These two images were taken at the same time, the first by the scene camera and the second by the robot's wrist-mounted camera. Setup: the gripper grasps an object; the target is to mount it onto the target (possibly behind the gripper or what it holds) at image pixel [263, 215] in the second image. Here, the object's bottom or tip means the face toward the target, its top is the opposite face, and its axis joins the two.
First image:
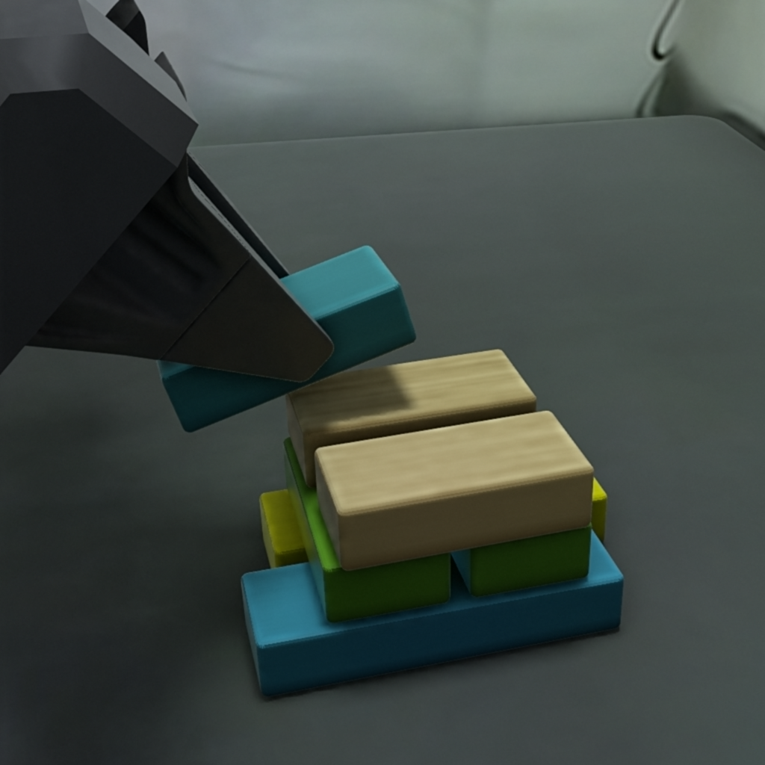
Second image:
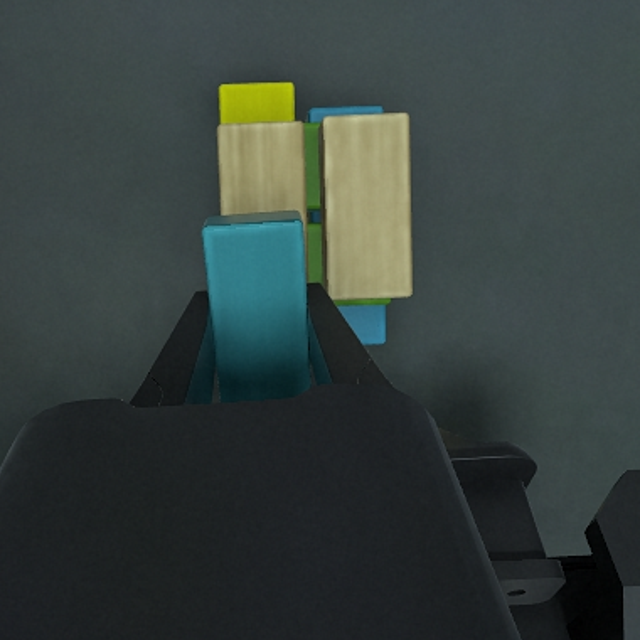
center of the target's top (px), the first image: (408,387)
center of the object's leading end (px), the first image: (292,364)
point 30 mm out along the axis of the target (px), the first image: (405,271)
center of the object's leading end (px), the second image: (260,306)
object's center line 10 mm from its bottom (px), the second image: (260,318)
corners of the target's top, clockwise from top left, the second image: (215,122), (304,118), (310,305), (224,309)
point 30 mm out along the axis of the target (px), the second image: (264,207)
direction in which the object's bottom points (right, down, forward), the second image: [0.01, -0.36, 0.93]
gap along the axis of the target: 9.4 mm
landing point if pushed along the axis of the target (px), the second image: (260,304)
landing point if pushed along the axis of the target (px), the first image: (295,399)
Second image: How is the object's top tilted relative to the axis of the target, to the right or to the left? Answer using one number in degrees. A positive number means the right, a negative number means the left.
-1
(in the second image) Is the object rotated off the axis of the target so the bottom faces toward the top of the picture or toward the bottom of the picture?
up
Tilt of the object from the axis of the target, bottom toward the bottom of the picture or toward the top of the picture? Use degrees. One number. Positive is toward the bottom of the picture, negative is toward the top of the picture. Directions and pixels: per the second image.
-14
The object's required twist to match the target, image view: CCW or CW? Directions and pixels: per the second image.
CW
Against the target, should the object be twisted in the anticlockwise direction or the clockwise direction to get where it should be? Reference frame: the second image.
clockwise
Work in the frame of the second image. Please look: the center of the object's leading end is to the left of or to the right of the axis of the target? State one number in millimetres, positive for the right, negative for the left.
-1.1
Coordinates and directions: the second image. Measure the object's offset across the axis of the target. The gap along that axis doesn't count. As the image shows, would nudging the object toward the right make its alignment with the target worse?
No
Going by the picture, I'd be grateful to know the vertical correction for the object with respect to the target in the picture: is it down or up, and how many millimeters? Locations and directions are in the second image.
Up, 27.0 mm
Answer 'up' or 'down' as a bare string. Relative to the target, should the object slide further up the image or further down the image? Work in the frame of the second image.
up
